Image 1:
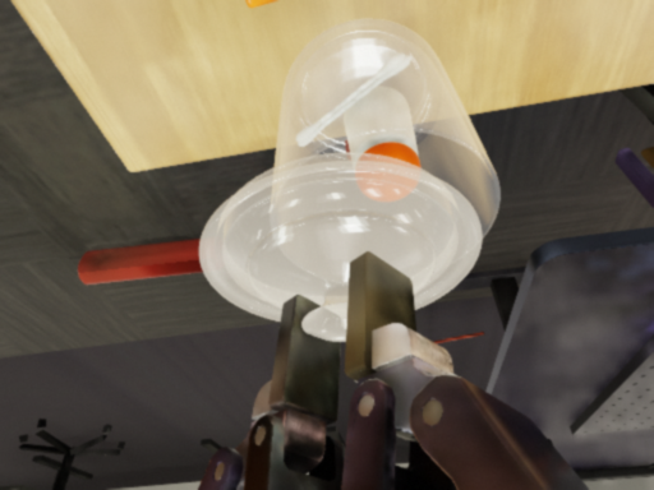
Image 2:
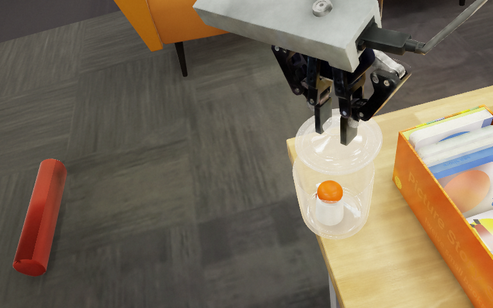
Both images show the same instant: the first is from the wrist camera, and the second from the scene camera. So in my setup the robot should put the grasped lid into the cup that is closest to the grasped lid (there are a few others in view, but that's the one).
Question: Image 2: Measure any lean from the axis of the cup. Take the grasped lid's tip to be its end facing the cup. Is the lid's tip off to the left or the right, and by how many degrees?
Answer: The right, 4°
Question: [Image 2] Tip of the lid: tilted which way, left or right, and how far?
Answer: 4° to the right
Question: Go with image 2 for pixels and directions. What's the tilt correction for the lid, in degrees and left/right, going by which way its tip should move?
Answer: 4° left
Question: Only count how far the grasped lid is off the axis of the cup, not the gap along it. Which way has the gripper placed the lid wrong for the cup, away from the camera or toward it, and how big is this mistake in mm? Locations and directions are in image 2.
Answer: Away from the camera, 19.8 mm.
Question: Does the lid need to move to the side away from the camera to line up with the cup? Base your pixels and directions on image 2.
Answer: No
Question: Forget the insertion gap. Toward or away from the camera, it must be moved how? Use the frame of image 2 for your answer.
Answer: Toward the camera
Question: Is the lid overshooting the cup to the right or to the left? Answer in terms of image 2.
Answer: right
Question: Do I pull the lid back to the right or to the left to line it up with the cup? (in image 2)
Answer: left
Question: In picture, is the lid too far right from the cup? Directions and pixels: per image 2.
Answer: Yes
